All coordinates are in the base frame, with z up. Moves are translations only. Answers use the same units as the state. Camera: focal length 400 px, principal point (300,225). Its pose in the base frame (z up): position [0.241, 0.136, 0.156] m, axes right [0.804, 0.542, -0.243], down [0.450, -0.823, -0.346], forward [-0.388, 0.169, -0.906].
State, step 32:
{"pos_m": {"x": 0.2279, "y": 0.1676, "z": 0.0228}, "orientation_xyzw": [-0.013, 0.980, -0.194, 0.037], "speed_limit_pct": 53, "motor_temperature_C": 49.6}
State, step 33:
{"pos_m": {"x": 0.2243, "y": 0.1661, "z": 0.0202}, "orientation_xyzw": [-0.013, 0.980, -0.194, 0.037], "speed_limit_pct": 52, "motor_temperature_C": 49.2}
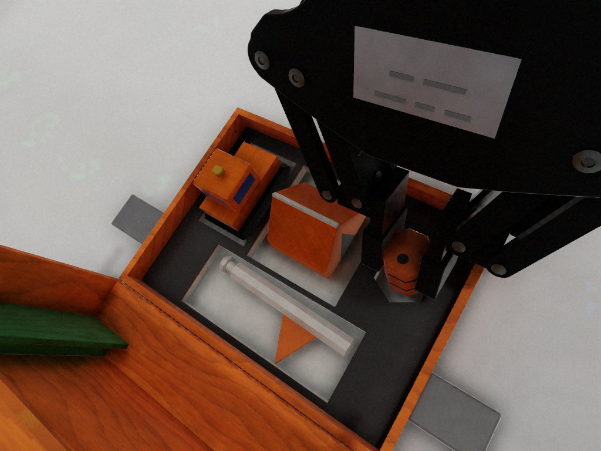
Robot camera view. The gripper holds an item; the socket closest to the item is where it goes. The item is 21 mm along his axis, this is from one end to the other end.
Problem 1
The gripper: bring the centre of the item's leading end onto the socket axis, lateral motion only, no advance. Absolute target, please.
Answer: {"x": 0.2229, "y": 0.1649, "z": 0.0202}
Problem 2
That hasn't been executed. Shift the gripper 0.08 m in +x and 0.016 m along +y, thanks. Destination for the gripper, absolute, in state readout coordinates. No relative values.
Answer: {"x": 0.3043, "y": 0.1821, "z": 0.0202}
